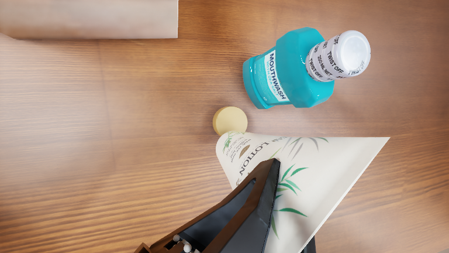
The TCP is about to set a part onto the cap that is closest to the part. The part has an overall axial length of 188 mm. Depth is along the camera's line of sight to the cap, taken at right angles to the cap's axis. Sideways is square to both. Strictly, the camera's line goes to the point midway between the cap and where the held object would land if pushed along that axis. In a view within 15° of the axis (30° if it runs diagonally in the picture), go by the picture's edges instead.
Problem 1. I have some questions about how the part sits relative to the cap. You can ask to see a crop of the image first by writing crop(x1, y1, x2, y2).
crop(190, 70, 360, 240)
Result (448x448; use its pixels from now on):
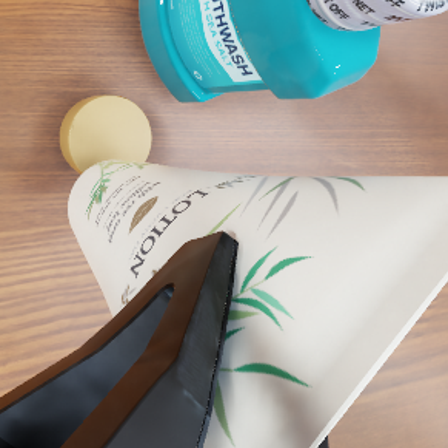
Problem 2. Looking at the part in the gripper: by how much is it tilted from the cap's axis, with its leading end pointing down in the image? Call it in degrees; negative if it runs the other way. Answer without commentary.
0
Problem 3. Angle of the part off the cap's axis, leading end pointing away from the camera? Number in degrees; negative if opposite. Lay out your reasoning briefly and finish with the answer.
If it were straight, the part would be seen about 21° from end-on
It's seen about 14° from end-on
Its tail end leans 21 - 14 = 7° towards the camera, so its leading end points away from the camera
=> 7
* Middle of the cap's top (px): [111, 139]
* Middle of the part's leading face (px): [114, 207]
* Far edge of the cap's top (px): [149, 155]
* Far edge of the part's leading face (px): [157, 223]
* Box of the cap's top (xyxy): [67, 94, 152, 183]
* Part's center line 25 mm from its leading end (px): [126, 214]
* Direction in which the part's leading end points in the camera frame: [-0.16, -0.02, 0.99]
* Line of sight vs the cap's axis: 18°
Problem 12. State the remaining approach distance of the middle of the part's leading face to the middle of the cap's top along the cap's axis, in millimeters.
Hard to tell at this size: about 9 to 38 mm. A closer look would help.
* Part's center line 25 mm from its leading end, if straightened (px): [131, 217]
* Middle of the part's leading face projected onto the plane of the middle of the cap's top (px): [105, 201]
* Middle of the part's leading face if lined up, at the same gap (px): [120, 141]
